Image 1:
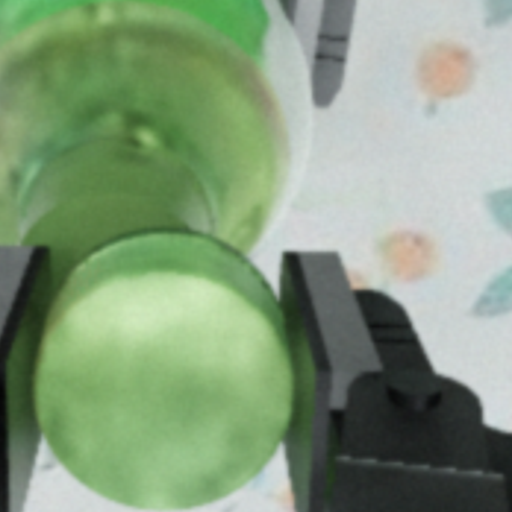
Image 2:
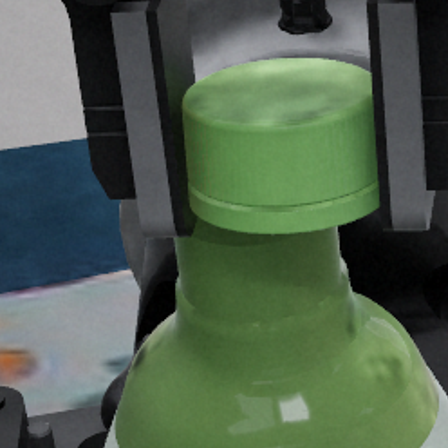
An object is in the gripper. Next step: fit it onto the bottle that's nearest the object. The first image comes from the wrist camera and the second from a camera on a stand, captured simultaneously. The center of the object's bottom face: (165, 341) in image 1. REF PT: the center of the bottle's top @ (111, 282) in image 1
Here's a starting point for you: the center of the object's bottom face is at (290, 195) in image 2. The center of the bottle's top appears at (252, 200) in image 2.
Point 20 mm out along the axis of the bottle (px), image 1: (101, 367)
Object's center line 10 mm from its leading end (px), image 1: (164, 372)
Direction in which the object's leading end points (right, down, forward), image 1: [0.01, -0.21, 0.98]
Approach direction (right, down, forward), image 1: [0.02, -0.38, 0.92]
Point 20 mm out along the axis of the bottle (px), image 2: (237, 86)
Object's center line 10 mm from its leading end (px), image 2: (285, 132)
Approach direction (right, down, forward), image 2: [0.05, 0.80, 0.60]
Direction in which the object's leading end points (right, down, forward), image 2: [0.04, 0.89, 0.44]
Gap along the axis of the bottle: 4.5 mm
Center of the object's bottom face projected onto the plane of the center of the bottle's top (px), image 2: (293, 220)
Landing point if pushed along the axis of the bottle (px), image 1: (165, 323)

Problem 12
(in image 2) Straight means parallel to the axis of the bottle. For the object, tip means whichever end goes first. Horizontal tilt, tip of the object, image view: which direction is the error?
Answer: Left

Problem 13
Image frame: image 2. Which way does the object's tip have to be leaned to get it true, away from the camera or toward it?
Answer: Away

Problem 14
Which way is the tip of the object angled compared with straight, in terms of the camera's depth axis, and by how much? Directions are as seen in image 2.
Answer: Toward the camera, 10°

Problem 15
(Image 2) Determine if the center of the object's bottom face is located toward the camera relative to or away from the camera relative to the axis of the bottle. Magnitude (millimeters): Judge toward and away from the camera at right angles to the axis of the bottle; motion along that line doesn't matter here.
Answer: 7.1 mm toward

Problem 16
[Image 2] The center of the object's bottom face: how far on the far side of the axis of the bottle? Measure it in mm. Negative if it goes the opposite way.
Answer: -7.1

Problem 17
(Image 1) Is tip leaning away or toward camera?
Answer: away

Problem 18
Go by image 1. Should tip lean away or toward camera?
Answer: toward
